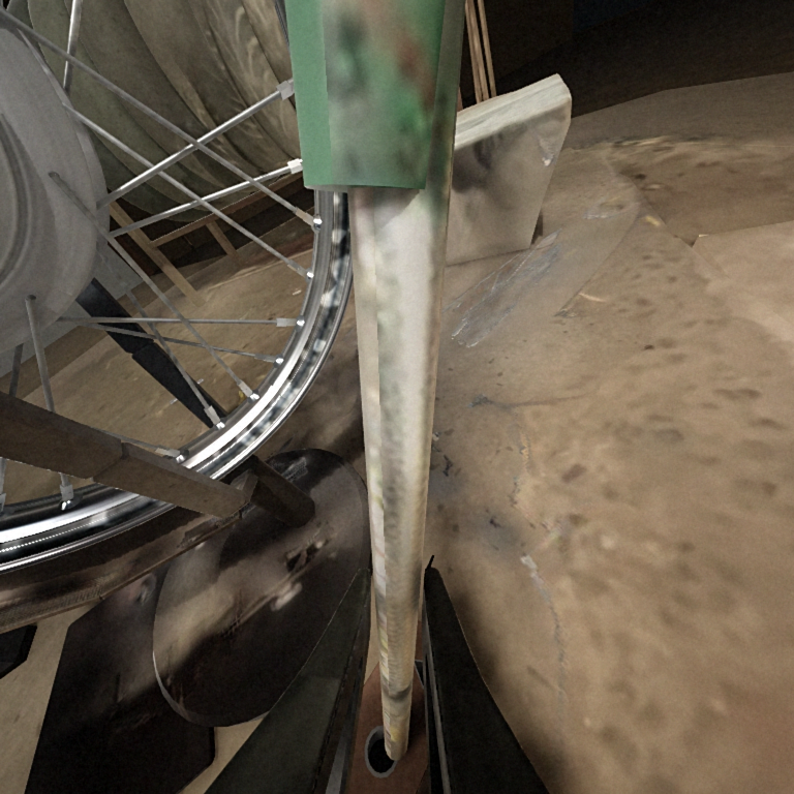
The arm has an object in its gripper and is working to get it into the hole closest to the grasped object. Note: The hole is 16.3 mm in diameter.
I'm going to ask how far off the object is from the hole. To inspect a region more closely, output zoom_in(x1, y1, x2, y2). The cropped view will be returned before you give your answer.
zoom_in(340, 684, 450, 794)
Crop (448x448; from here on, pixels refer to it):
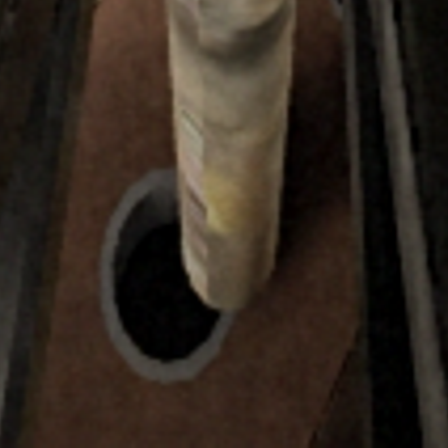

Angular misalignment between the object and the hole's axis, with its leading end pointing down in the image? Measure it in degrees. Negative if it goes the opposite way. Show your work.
Leading end at [229, 238]
50 mm back along its center line: [232, 129]
If it were straight, that would be at [234, 136]
The difference has a component of 7.2 px up in the image
At about 11.81 px/mm, that's 7.2 / 11.81 = 0.6 mm
Its back end leans asin(0.6 / 50) = 1° that way, so its leading end points down in the image
So: 1

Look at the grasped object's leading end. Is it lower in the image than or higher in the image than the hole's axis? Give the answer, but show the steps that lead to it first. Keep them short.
Leading end at [229, 238], hole at [169, 269]
Gap along the axis ≈ 1.4 mm
Pushed straight in, it lands at [229, 241]
Its miss has a component of 28.8 px up in the image
Scale that way ≈ 10.69 px/mm
Offset = 28.8 / 10.69 = 2.7 mm
So: higher

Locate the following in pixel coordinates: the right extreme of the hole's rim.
[228, 269]

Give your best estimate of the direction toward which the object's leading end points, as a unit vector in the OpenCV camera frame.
[-0.01, 0.86, 0.51]
